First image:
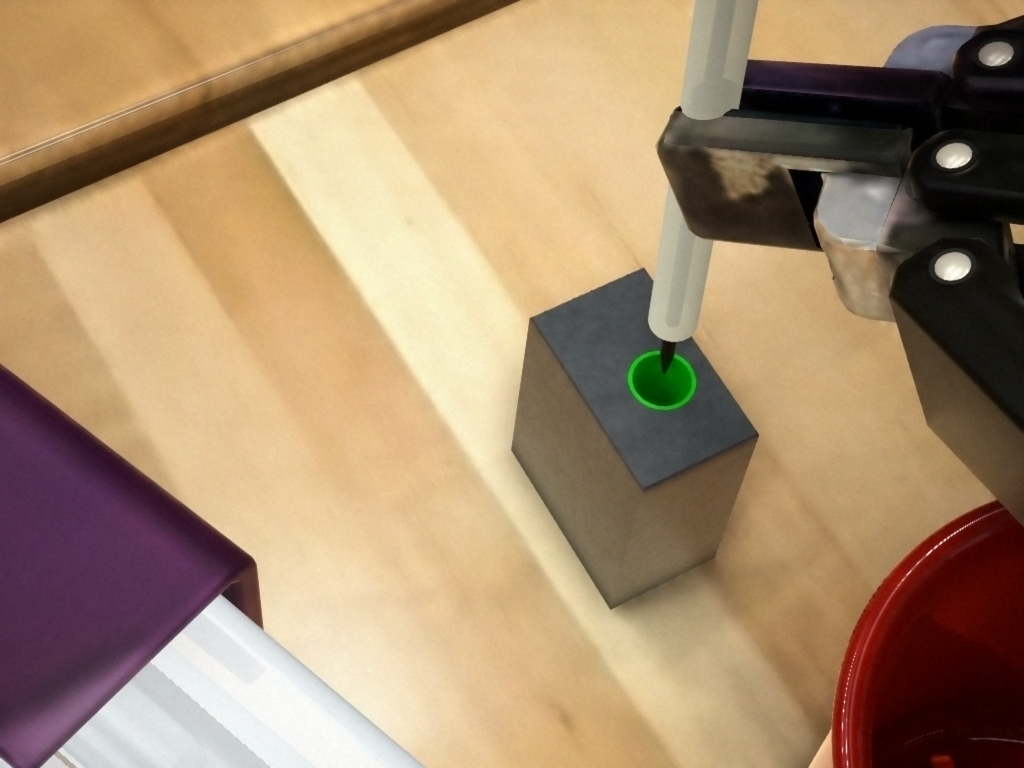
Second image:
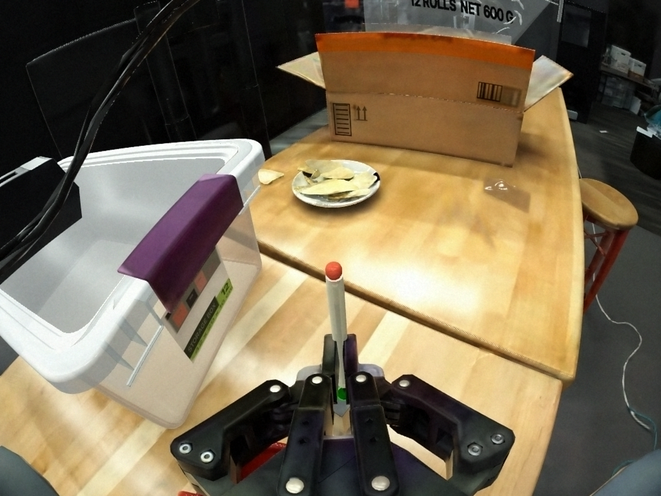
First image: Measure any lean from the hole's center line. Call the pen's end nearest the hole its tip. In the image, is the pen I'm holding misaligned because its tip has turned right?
Yes

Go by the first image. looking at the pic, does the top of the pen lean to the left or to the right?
left

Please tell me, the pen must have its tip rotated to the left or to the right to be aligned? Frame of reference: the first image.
To the left.
